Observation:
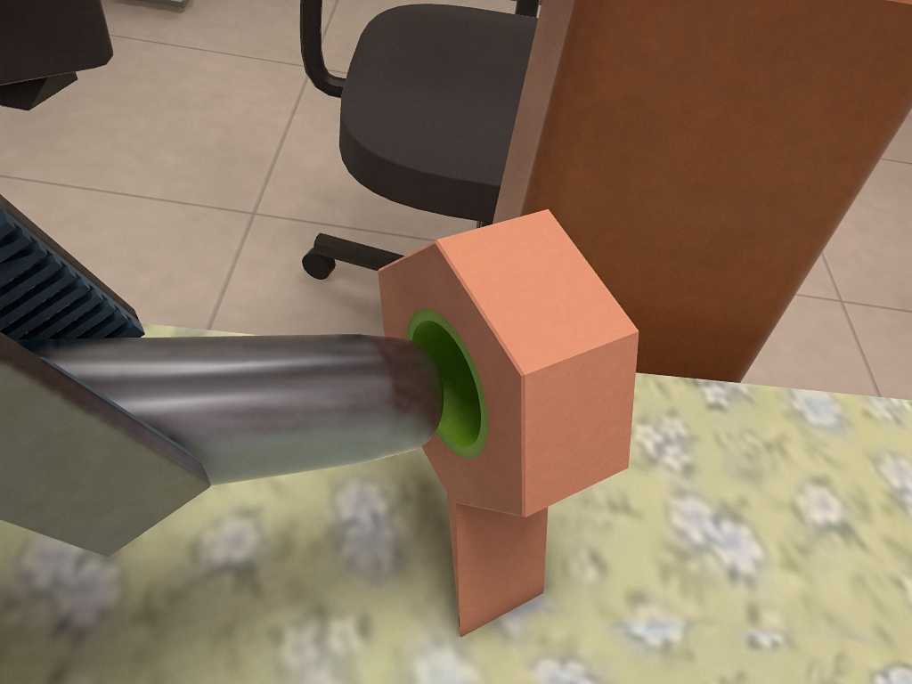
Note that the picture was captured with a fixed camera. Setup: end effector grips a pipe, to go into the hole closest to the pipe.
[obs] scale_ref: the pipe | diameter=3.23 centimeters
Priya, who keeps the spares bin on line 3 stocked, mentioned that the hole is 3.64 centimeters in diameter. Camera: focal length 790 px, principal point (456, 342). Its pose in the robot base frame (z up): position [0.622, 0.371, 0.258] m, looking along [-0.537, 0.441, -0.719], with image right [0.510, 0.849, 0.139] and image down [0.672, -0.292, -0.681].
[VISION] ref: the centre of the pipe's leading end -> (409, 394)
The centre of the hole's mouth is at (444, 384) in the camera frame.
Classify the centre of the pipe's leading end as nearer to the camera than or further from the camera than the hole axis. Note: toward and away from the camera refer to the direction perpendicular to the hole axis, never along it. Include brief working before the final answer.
Leading end at (409, 394), hole at (444, 384)
Gap along the axis ≈ 11.3 mm
Pushed straight in, it lands at (445, 380)
Its miss has a component of 2.6 px nearer to the camera
Scale that way ≈ 1.52 px/mm
Offset = 2.6 / 1.52 = 1.7 mm
So: Nearer

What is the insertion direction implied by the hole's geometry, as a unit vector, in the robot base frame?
[0.00, 1.00, 0.00]

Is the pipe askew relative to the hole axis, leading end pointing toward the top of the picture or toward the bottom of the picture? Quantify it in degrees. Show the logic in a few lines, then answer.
Leading end at (409, 394)
50 mm back along its center line: (232, 408)
If it were straight, that would be at (224, 461)
The difference has a component of 45.4 px toward the top of the picture
At about 4.35 px/mm, that's 45.4 / 4.35 = 10.4 mm
Its tail end leans asin(10.4 / 50) = 12° that way, so its leading end points toward the bottom of the picture
So: Down, 12 degrees

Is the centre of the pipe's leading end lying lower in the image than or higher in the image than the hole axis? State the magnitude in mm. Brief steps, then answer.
Leading end at (409, 394), hole at (444, 384)
Gap along the axis ≈ 11.3 mm
Pushed straight in, it lands at (445, 380)
Its miss has a component of 2.9 px toward the top of the picture
Scale that way ≈ 3.68 px/mm
Offset = 2.9 / 3.68 = 0.8 mm
So: Higher, 0.8 mm

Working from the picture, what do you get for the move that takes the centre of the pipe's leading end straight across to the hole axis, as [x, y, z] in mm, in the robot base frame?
[-0.3, 0.0, -1.9]

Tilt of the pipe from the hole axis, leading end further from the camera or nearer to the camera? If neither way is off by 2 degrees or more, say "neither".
Further

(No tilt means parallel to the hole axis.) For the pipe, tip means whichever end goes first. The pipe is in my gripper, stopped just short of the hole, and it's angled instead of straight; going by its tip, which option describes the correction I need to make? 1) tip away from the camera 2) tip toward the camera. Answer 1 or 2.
2

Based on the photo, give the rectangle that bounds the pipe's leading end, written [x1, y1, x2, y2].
[376, 338, 445, 449]

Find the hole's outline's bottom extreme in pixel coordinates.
(467, 447)

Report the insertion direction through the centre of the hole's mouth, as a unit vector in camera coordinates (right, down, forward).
[0.85, -0.29, 0.44]

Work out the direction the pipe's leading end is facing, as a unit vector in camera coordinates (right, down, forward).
[0.75, -0.02, 0.67]
